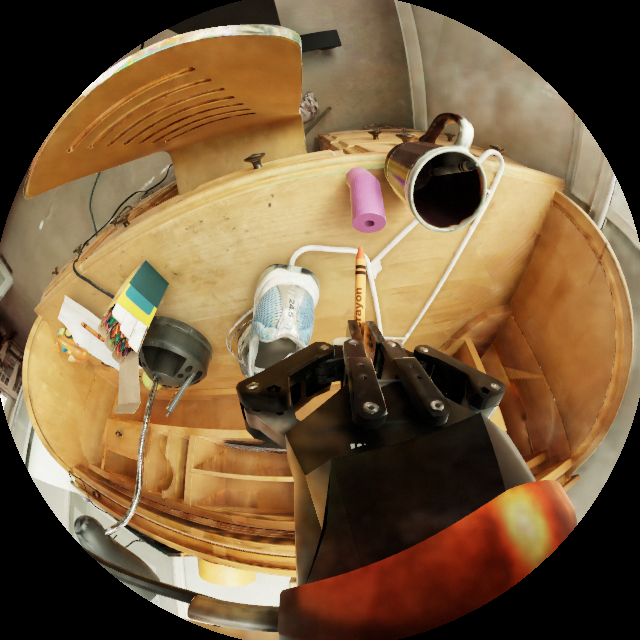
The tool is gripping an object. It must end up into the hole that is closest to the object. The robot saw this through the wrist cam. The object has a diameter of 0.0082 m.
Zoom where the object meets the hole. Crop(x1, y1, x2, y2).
crop(320, 210, 420, 310)
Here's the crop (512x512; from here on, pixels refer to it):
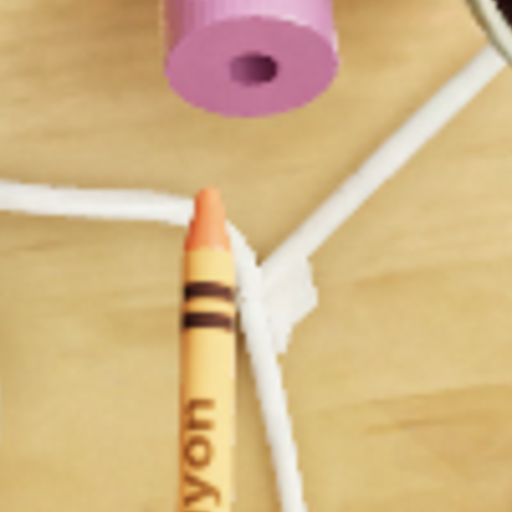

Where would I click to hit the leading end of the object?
(208, 189)

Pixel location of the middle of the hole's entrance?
(251, 69)

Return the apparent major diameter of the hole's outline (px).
54 px

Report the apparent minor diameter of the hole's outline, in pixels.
32 px

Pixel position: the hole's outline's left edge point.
(224, 71)

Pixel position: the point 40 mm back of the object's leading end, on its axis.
(205, 439)

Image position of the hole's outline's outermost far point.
(252, 85)

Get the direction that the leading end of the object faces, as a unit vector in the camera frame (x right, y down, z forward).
[0.04, -1.00, 0.02]

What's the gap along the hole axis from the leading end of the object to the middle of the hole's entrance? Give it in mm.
23 mm

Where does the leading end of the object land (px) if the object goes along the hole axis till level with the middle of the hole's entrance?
(200, 75)

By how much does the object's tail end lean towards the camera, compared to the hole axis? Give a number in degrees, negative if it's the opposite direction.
-11

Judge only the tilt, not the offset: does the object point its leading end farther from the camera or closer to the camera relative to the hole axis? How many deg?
closer, 11°

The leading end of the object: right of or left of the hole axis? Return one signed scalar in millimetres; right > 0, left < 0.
-9

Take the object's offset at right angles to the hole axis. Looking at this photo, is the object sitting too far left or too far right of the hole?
It's sitting too far left.

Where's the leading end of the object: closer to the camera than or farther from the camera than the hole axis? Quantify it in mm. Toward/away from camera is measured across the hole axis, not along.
farther, 1 mm
